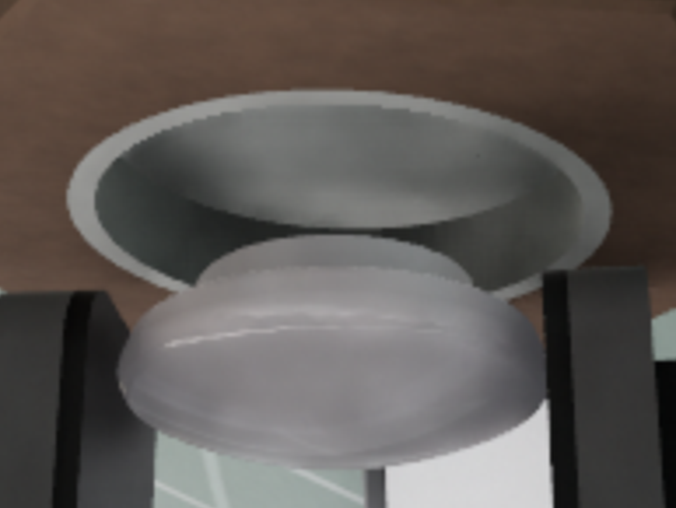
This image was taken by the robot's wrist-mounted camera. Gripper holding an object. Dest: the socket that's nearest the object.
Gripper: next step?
Shift the object 2 mm toward the camera. Then slide it straight in.

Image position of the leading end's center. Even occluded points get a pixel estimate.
(334, 291)

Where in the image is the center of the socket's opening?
(339, 219)

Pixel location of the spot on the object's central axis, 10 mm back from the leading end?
(334, 427)

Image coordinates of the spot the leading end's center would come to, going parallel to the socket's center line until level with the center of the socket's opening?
(336, 231)

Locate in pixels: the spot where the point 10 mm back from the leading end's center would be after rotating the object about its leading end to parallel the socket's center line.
(330, 427)

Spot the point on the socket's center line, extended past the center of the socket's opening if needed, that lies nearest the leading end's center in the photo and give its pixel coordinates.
(337, 280)

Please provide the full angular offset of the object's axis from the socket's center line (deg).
2°
